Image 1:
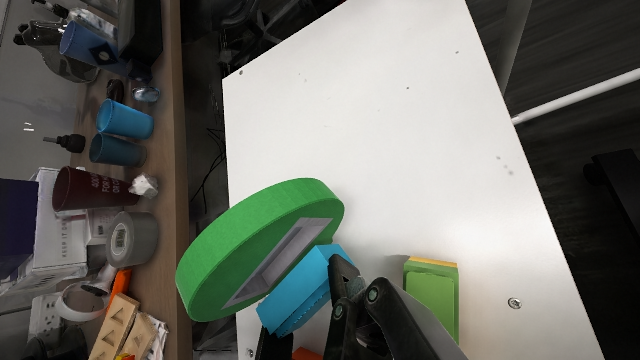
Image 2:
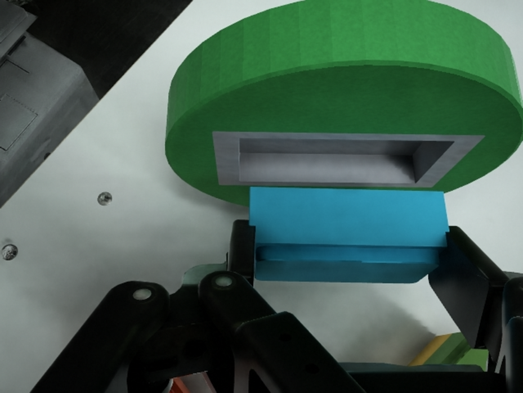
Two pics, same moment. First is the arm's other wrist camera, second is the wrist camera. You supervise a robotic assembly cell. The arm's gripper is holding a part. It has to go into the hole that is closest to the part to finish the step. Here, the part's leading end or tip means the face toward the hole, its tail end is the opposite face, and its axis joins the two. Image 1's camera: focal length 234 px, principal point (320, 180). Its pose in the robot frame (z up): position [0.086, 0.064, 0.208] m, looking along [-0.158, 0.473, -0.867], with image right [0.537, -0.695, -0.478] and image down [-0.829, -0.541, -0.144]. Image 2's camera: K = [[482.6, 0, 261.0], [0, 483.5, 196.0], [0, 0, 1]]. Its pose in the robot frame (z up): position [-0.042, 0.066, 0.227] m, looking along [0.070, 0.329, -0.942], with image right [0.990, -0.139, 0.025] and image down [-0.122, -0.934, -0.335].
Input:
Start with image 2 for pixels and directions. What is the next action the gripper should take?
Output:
Swing the part's tail end 4 deg further from the camera, pivoting on its leading end. Move the part 6.6 mm nearer to the camera. Then push it straight in.
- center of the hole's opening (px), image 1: (280, 261)
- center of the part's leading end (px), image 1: (298, 275)
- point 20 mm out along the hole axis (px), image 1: (297, 285)
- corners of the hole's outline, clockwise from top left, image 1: (296, 226), (324, 225), (269, 286), (232, 300)
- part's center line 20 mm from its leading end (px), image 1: (314, 301)
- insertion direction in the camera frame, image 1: [-0.62, -0.65, 0.45]
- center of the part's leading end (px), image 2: (338, 207)
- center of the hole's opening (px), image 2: (336, 163)
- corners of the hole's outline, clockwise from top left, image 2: (238, 138), (455, 141), (415, 183), (239, 181)
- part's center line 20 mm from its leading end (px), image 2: (341, 261)
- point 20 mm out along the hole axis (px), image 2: (340, 217)
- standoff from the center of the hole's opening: 14.3 mm
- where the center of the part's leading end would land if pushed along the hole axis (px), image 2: (336, 170)
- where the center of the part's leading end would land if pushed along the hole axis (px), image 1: (287, 258)
